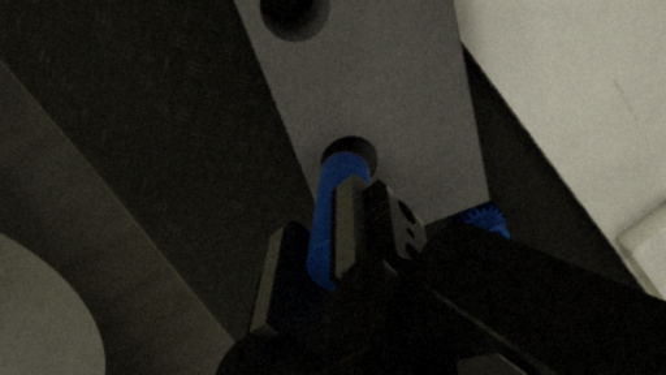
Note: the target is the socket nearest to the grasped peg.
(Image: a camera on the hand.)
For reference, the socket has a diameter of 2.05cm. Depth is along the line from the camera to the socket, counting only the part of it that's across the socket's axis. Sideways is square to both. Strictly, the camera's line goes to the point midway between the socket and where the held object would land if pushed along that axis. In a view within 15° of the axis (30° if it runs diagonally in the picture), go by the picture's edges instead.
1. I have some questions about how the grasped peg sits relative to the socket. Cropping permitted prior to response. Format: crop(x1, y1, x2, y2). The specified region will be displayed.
crop(270, 80, 430, 240)
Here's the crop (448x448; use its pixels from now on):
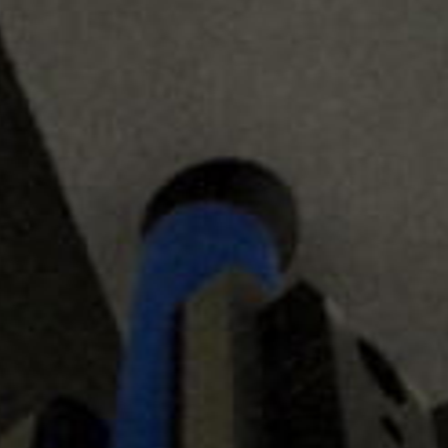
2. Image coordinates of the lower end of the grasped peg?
(209, 262)
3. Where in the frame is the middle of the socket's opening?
(220, 234)
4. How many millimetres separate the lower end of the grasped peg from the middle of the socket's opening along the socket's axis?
10 mm
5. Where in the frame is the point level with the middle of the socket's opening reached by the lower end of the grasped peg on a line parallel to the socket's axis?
(192, 224)
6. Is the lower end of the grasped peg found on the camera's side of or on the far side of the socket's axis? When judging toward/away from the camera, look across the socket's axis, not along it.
camera's side
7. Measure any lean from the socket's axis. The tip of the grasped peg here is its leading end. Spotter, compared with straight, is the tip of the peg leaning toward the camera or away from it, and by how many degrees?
Away from the camera, 5°
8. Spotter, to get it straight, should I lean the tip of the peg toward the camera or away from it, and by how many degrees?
Toward the camera, 5°
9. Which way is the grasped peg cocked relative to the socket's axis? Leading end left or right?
right
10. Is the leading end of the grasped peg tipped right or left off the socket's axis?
right
